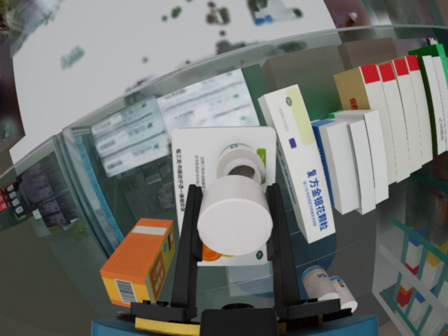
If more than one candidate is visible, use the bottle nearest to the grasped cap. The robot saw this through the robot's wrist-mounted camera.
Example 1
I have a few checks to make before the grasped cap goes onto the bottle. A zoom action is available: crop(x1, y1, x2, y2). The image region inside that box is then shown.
crop(170, 140, 300, 270)
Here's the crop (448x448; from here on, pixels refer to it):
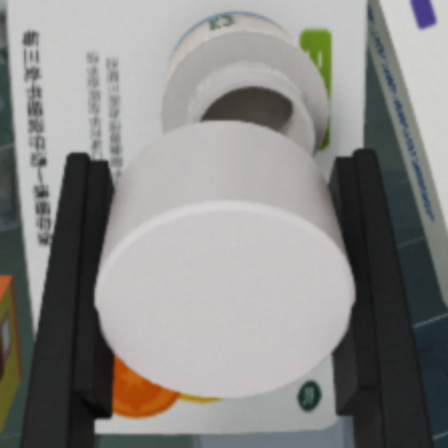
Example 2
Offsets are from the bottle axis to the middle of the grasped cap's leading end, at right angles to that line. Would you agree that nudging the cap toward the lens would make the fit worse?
No
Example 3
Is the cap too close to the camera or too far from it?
Too far
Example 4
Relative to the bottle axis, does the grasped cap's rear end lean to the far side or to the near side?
Far side
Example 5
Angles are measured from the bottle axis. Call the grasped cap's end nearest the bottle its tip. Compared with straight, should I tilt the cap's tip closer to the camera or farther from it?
Farther from the camera.
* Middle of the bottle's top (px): [252, 141]
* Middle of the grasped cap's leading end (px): [221, 218]
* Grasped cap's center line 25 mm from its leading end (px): [225, 307]
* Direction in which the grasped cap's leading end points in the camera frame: [0.02, -0.41, 0.91]
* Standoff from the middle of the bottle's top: 20.7 mm
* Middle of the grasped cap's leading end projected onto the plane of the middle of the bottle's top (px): [218, 180]
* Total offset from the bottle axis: 10.9 mm
